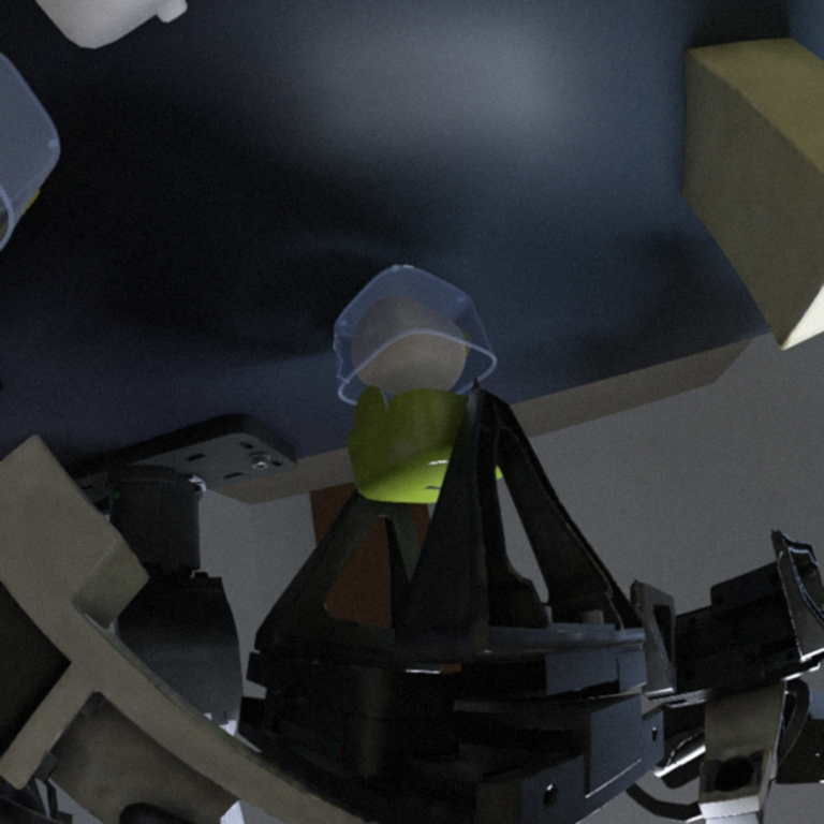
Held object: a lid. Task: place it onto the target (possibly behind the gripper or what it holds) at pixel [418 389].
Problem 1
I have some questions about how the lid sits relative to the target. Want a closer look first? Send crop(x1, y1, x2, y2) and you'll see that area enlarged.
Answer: crop(340, 360, 520, 540)
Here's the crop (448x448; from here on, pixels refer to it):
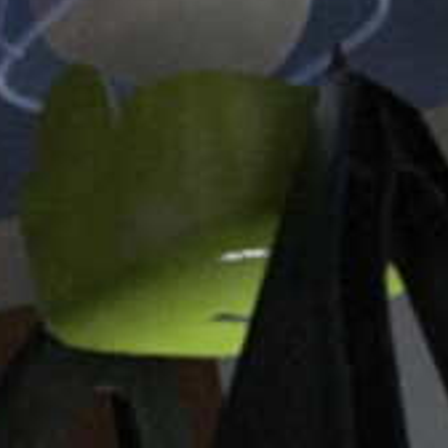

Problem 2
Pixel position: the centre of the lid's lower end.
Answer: [201, 104]

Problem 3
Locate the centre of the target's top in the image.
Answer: [195, 73]

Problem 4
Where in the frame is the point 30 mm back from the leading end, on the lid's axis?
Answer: [241, 313]

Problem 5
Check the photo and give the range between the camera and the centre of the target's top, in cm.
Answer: 13.5 cm

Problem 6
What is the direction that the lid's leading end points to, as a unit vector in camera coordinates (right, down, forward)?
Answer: [-0.16, -0.88, 0.44]

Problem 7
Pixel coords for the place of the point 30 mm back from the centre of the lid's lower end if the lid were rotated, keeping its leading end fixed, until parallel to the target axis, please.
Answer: [248, 313]

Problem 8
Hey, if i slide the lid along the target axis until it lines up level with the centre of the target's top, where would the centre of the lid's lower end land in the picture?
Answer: [197, 86]

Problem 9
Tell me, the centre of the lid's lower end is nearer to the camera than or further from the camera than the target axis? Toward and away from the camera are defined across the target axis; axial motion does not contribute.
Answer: Further

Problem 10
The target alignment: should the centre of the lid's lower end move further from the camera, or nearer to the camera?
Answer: Nearer

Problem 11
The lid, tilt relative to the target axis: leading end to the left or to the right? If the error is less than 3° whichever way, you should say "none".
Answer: none

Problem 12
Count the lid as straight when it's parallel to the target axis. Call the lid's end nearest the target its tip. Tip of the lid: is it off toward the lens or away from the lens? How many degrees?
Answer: Away from the lens, 2°
